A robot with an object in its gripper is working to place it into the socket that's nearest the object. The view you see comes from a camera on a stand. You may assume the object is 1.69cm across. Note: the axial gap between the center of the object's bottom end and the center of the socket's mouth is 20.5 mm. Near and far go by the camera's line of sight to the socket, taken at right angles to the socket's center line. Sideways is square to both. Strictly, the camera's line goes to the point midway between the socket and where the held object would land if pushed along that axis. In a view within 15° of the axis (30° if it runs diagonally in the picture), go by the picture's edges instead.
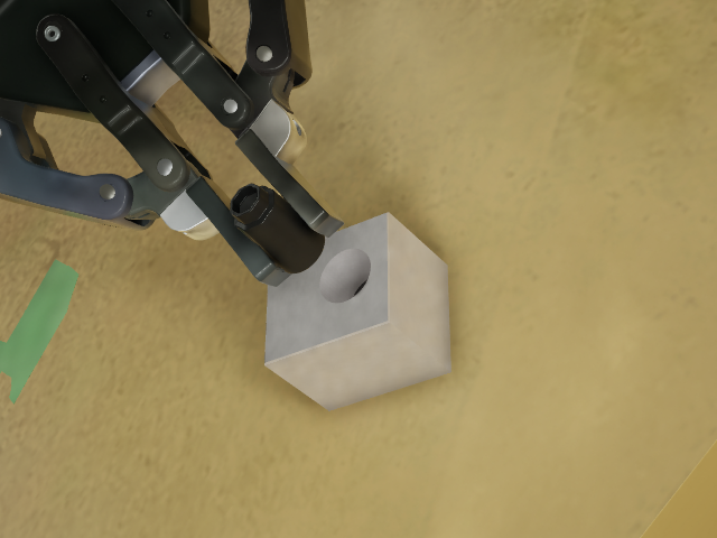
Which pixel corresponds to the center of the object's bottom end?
(302, 250)
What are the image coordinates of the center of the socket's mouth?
(345, 275)
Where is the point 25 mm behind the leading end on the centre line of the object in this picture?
(253, 207)
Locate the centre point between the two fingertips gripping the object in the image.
(303, 252)
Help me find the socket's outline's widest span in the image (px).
61 px
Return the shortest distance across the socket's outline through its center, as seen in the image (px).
42 px
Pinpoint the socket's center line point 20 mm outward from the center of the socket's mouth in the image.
(308, 245)
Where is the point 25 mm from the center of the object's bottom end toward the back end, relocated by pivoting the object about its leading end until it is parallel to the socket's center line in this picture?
(253, 210)
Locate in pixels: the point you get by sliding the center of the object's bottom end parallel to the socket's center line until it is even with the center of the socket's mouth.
(340, 280)
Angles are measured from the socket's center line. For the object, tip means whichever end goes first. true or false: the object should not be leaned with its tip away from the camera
false
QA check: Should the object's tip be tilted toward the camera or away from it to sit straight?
The tip should be tilted 3° away from the camera.
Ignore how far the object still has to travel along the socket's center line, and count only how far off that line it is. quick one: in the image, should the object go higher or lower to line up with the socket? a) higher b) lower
a
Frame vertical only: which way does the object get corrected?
Toward the top
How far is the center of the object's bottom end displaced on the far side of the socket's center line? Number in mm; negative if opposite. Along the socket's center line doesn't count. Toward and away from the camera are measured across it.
0.1
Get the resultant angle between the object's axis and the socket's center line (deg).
3°
